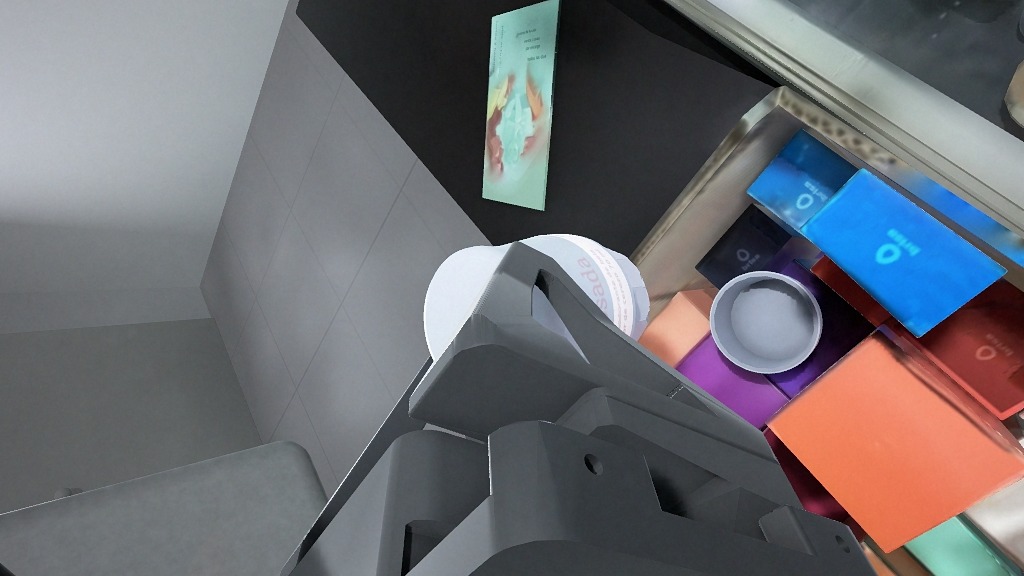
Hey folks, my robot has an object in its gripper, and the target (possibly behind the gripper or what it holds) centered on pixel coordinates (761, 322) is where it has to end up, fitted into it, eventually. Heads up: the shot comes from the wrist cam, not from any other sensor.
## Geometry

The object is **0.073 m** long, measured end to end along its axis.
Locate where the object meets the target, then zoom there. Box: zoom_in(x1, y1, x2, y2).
zoom_in(420, 20, 910, 510)
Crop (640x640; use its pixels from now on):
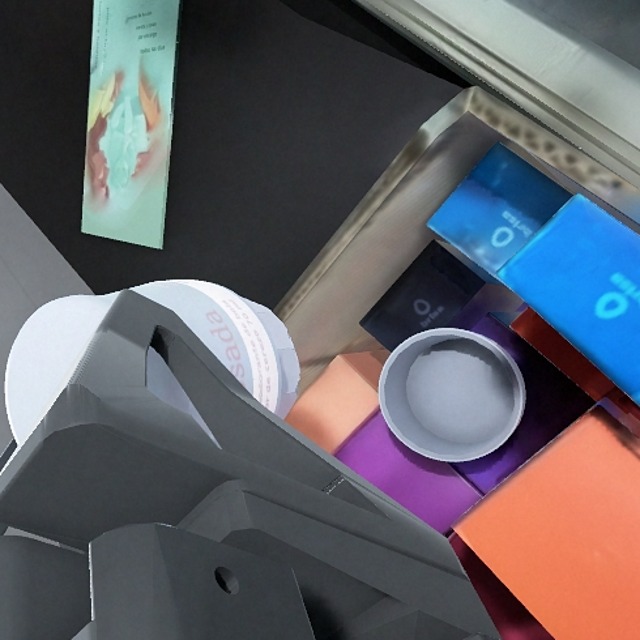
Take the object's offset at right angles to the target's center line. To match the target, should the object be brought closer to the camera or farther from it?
Closer
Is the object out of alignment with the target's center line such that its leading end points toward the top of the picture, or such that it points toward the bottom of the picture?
up
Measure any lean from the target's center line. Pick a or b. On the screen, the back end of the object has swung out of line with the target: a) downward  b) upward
a
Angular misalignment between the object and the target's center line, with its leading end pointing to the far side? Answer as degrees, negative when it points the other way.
2
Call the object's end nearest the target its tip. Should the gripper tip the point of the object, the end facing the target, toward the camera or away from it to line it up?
Toward the camera
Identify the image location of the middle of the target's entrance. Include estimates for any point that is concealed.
(445, 394)
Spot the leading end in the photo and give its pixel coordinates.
(230, 370)
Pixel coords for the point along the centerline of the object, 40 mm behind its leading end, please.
(153, 383)
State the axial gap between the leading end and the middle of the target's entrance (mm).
108 mm
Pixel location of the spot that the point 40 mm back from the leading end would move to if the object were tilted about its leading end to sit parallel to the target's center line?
(149, 380)
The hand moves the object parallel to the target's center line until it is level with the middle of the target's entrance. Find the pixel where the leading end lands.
(362, 354)
